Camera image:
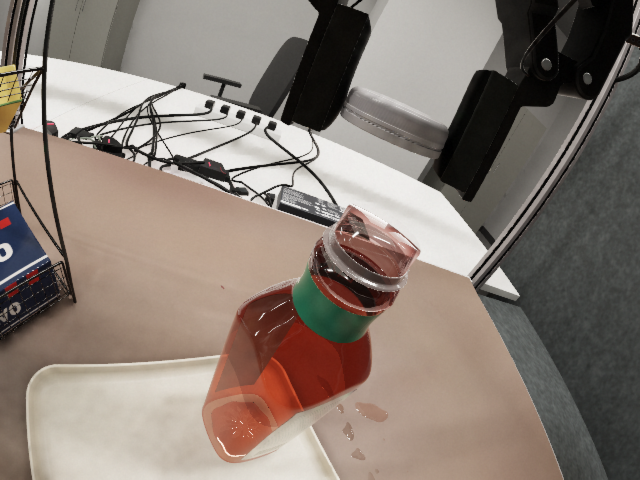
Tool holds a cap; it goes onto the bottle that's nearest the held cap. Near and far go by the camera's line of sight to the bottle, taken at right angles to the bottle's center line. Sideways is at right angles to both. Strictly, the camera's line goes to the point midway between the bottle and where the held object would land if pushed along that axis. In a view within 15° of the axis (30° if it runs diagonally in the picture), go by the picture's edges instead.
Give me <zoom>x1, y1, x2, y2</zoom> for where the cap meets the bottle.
<zoom>210, 70, 460, 320</zoom>
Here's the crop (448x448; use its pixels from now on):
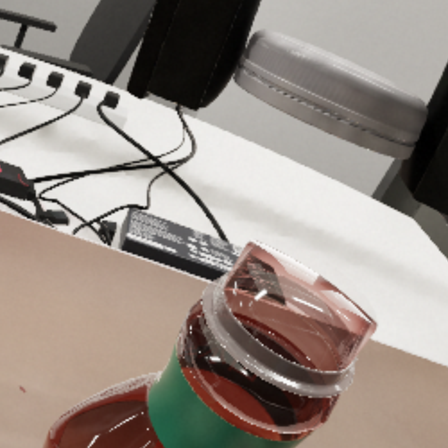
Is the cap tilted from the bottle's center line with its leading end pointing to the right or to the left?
Right
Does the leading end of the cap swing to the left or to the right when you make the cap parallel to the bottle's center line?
Left
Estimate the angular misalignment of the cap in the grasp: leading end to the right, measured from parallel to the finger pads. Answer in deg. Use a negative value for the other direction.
-0.2
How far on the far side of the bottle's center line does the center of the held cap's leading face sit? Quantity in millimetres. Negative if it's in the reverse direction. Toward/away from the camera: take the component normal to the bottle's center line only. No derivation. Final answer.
1
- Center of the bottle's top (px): (313, 283)
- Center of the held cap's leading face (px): (322, 114)
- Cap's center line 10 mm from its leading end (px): (341, 71)
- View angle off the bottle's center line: 67.7°
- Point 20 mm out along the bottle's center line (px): (360, 211)
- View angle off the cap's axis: 82.1°
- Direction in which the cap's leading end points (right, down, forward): [-0.33, 0.79, 0.52]
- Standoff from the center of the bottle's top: 34 mm
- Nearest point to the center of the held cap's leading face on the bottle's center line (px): (393, 157)
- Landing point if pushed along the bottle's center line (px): (250, 242)
